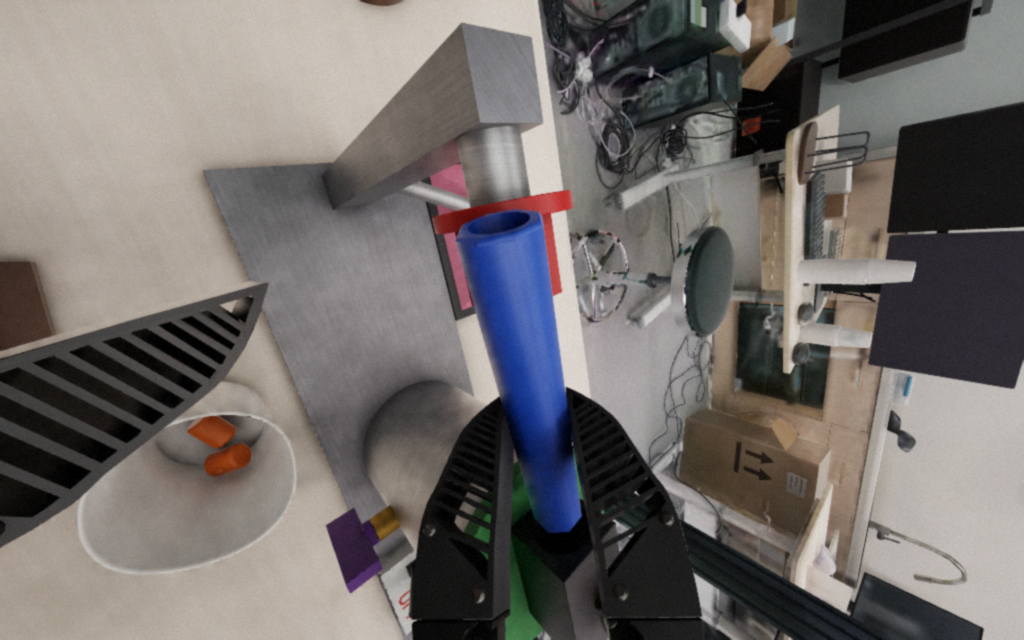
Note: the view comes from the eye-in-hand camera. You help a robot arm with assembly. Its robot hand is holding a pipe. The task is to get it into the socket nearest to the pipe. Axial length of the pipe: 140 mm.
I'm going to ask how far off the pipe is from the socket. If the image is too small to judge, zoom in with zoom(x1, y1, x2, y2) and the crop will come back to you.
zoom(420, 330, 690, 600)
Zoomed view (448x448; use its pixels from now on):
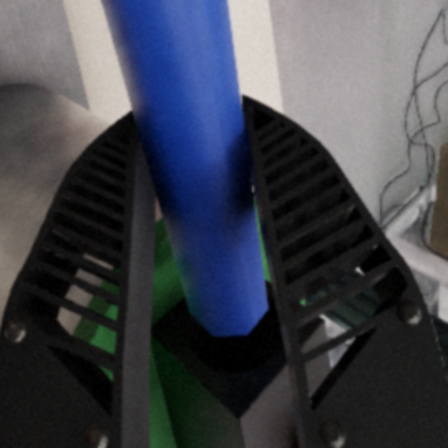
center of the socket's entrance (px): (233, 324)
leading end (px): (228, 297)
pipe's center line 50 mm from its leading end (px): (206, 189)
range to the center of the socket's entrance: 19.7 cm
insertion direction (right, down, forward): [0.18, 0.93, 0.31]
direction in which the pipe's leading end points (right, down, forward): [0.18, 0.82, 0.54]
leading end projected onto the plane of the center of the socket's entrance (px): (234, 332)
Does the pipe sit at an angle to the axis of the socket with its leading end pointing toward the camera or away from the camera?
away
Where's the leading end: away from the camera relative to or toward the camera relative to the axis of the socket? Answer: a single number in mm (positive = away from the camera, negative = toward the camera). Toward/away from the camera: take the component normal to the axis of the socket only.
-2.4
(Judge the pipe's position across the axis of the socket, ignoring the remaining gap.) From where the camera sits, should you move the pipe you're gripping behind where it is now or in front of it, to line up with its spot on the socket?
Behind
